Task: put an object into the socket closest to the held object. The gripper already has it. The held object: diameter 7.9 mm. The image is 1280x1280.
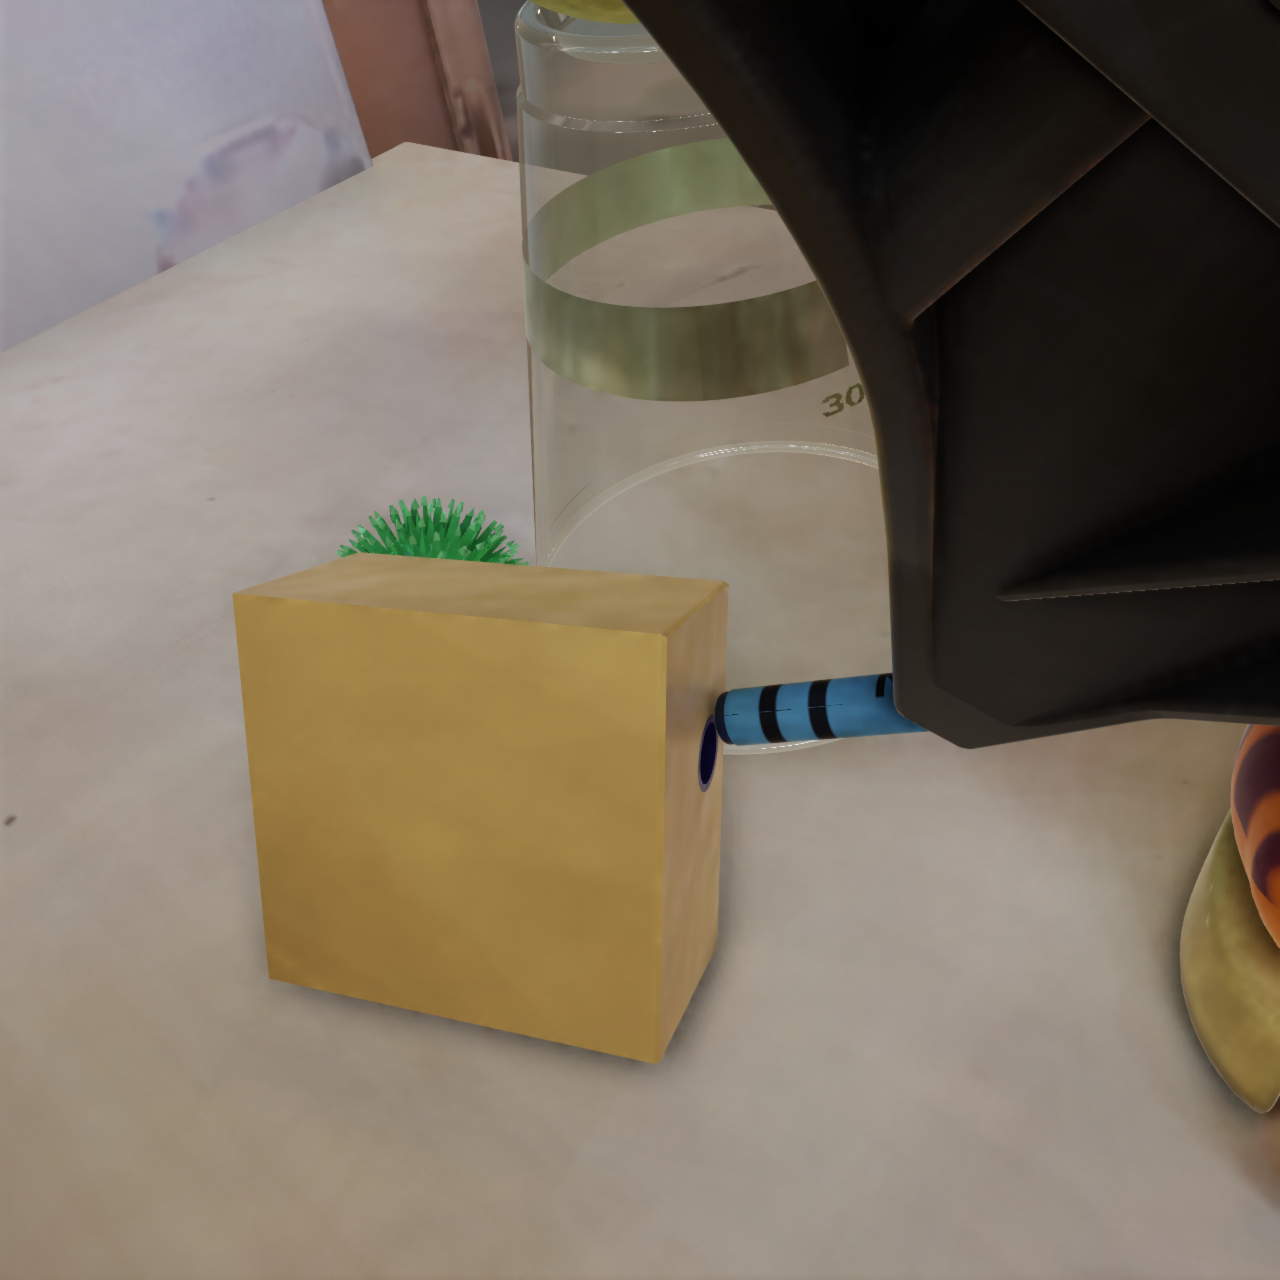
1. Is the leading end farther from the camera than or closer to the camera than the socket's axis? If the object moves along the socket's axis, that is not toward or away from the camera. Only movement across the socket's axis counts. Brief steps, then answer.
Leading end at (724, 718), socket at (708, 753)
Gap along the axis ≈ 1.5 mm
Pushed straight in, it lands at (714, 717)
Its miss has a component of 2.0 px farther from the camera
Scale that way ≈ 1.65 px/mm
Offset = 2.0 / 1.65 = 1.2 mm
Answer: Farther
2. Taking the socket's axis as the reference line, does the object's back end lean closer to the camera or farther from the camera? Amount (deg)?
Closer, 14°
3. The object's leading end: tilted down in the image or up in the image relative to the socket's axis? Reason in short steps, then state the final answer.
Leading end at (724, 718)
20 mm back along its center line: (862, 706)
If it were straight, that would be at (870, 735)
The difference has a component of 27.4 px up in the image
At about 7.58 px/mm, that's 27.4 / 7.58 = 3.6 mm
Its back end leans asin(3.6 / 20) = 10° that way, so its leading end points down in the image
Answer: Down
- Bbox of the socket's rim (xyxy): [700, 721, 716, 784]
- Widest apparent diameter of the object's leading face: 53 px
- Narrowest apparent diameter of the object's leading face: 23 px
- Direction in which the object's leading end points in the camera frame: [-0.86, 0.12, 0.50]
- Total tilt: 17°
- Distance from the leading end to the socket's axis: 5.2 mm
